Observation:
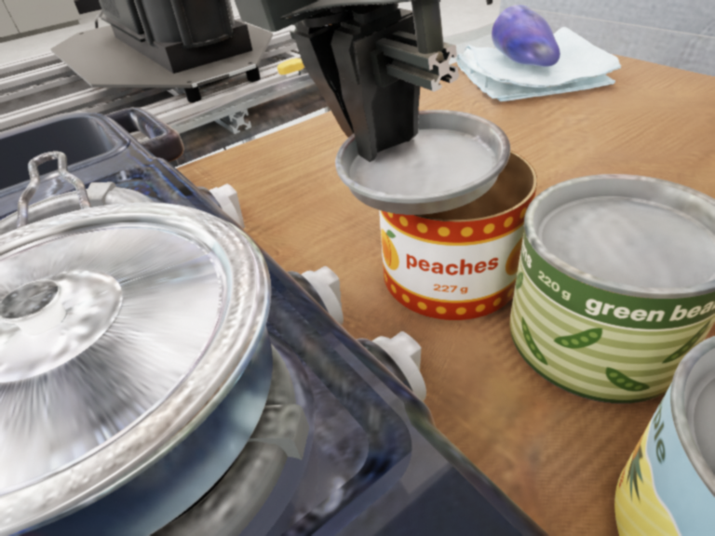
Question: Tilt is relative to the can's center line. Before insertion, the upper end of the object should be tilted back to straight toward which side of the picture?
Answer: Right

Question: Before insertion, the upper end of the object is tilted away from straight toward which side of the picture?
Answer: Left

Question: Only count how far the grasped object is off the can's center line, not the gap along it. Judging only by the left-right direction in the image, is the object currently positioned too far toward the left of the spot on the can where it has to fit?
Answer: Yes

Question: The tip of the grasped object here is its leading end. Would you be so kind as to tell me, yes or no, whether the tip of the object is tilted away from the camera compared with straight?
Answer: Yes

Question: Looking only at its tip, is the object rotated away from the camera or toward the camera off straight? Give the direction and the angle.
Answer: Away from the camera, 1.6°

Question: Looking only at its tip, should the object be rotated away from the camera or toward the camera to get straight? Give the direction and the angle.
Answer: Toward the camera, 1.6°

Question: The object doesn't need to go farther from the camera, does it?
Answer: Yes, it does.

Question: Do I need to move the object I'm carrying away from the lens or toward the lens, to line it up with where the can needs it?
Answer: I need to move it away from the lens.

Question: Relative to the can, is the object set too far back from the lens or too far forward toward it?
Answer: Too far forward toward the lens, 10 mm.
